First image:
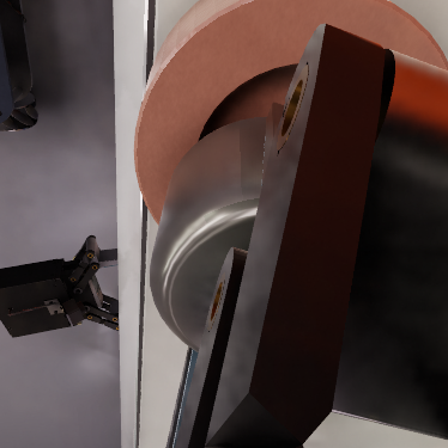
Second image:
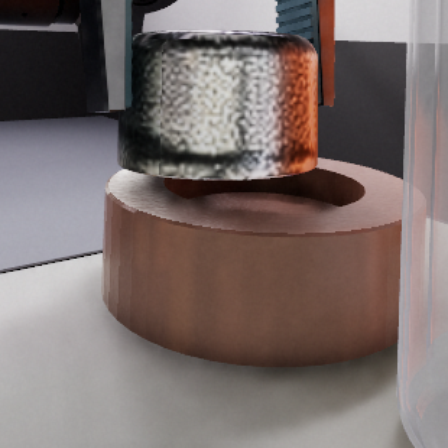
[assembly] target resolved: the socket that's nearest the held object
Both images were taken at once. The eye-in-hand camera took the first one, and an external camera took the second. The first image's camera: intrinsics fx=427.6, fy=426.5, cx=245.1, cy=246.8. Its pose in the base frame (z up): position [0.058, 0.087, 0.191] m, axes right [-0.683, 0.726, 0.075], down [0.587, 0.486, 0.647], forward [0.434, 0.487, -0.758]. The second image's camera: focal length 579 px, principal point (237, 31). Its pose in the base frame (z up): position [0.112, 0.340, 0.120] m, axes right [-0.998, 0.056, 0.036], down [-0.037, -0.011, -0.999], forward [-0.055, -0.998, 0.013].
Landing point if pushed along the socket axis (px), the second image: (217, 181)
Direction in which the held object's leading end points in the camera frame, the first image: [-0.02, -0.63, 0.78]
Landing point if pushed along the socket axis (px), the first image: (264, 200)
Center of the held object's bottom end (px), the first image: (266, 211)
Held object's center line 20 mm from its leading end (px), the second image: (218, 100)

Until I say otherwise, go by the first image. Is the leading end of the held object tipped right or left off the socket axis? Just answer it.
Right

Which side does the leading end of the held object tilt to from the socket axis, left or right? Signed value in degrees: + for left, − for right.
-3
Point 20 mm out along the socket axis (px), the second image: (266, 120)

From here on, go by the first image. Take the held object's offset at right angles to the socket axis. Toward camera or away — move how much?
8 mm toward the camera.
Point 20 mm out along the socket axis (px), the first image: (309, 205)

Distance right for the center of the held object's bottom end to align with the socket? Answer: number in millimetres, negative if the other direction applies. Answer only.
+13

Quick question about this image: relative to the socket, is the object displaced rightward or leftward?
It's displaced leftward.
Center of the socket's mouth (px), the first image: (297, 169)
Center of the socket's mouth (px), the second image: (263, 182)

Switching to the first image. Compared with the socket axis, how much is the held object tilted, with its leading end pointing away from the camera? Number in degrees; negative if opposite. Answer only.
+2

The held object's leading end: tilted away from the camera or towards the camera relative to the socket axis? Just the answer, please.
Away
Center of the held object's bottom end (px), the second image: (217, 162)
